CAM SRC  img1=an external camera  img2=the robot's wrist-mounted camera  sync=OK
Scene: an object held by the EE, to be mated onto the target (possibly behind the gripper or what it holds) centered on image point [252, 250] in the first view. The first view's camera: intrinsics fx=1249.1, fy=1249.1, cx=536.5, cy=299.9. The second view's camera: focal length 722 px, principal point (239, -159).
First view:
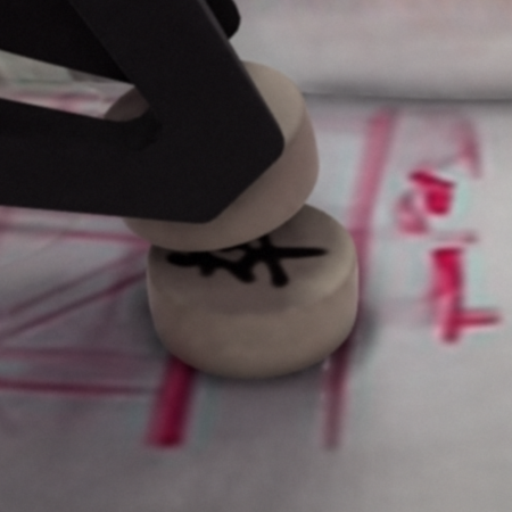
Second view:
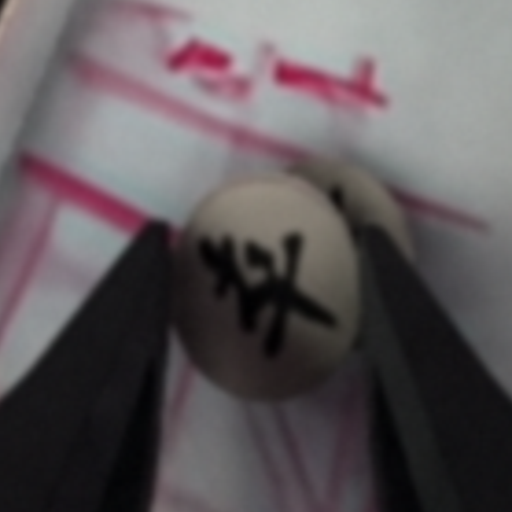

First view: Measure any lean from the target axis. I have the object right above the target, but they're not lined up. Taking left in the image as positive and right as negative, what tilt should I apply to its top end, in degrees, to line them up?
-11°

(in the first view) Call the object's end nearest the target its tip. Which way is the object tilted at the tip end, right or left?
Right

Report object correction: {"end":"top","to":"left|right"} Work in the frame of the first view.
{"end":"top","to":"right"}

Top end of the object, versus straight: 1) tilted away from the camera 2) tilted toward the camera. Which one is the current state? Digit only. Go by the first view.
2

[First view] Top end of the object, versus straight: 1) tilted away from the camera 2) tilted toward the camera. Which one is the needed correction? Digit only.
1

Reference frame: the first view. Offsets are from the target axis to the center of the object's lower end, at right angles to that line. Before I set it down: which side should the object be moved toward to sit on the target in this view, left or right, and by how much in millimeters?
Right, 3.5 millimeters

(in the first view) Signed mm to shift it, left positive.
-3.5 mm

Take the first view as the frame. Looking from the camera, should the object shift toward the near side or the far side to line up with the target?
Near side
